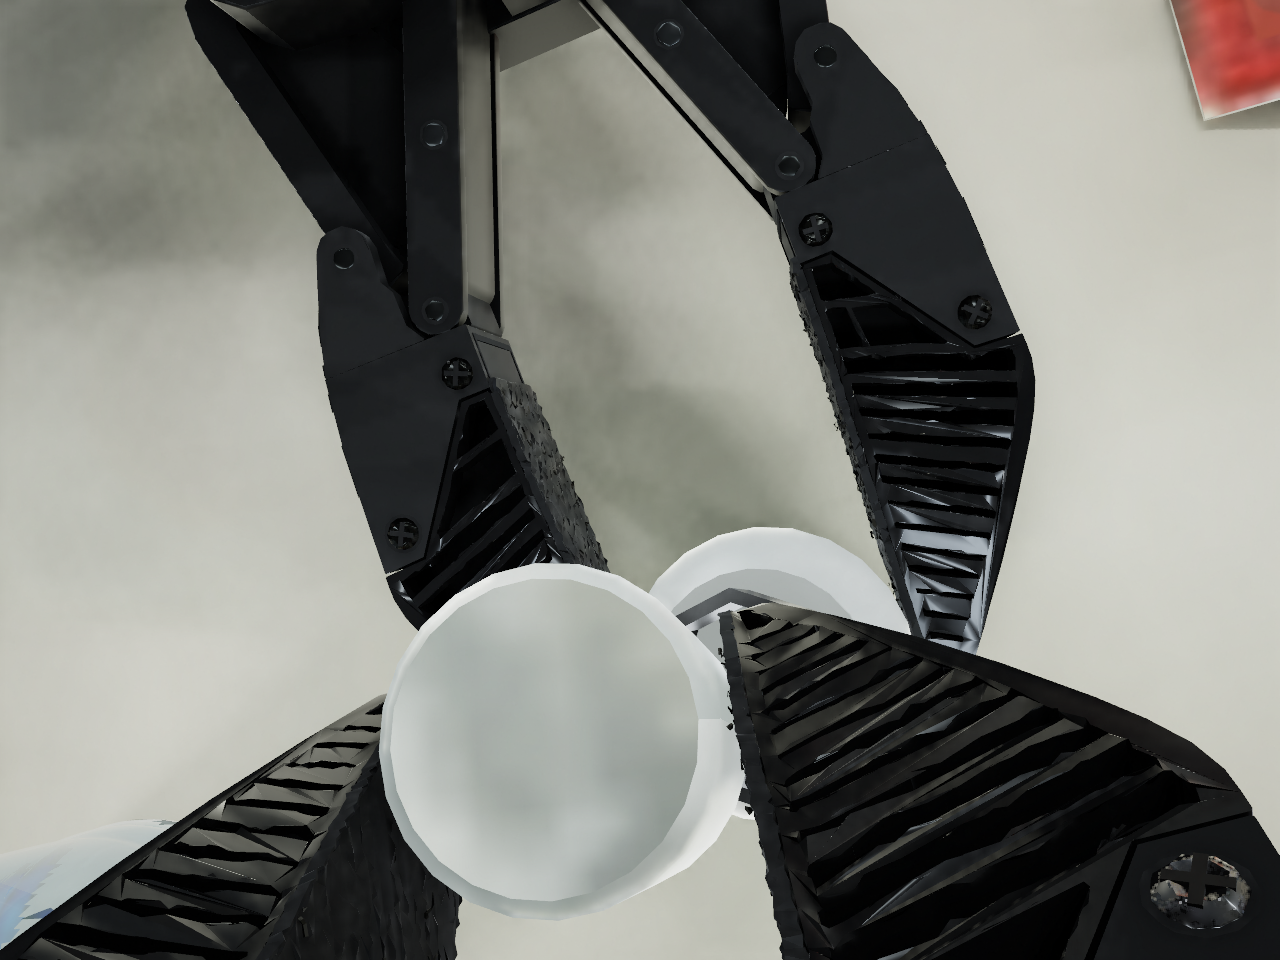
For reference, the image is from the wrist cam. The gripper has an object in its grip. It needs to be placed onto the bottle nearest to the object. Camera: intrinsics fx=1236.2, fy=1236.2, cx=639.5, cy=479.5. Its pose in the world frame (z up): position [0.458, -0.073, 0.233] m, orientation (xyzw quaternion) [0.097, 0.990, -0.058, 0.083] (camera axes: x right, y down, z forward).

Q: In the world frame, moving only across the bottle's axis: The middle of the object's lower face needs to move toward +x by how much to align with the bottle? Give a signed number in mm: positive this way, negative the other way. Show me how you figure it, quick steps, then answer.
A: Move to the right ≈ 11.8 mm, along [-0.98, 0.18, 0.00]
Move toward the bottom of the picture ≈ -4.4 mm, along [0.18, 0.98, 0.00]
x: 11.8 × -0.98 + -4.4 × 0.18 = -12.4 mm
=> -12.4
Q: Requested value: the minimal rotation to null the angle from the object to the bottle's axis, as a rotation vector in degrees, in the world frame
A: [-8, 2, 0]
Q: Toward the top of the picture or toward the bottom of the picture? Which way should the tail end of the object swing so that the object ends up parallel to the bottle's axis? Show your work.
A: Leading end at [607, 745]
20 mm back along its center line: [560, 738]
If it were straight, that would be at [557, 773]
The difference has a component of 35.3 px toward the top of the picture
At about 12.6 px/mm, that's 35.3 / 12.6 = 2.8 mm
Its tail end leans asin(2.8 / 20) = 8° that way, so its leading end points toward the bottom of the picture
=> down
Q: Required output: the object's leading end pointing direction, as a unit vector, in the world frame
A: [0.04, 0.14, -0.99]
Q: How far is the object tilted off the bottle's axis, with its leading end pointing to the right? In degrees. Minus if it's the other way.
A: -1
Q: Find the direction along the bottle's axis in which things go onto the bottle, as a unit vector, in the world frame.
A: [0.00, 0.00, -1.00]
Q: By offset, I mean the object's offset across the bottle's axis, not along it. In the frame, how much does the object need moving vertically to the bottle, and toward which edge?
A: 4.4 mm, toward the top edge
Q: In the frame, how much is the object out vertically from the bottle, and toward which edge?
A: 4.4 mm, toward the bottom edge
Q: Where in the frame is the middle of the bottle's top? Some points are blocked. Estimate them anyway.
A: [738, 694]
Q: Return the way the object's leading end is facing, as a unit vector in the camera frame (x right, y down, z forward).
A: [0.16, 0.24, 0.96]
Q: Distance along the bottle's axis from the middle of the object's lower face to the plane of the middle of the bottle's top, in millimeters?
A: Unclear from nearly end-on: about 0 to 14 mm. A side view would settle it.
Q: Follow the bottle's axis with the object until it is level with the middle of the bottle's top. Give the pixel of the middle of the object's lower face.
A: [624, 736]
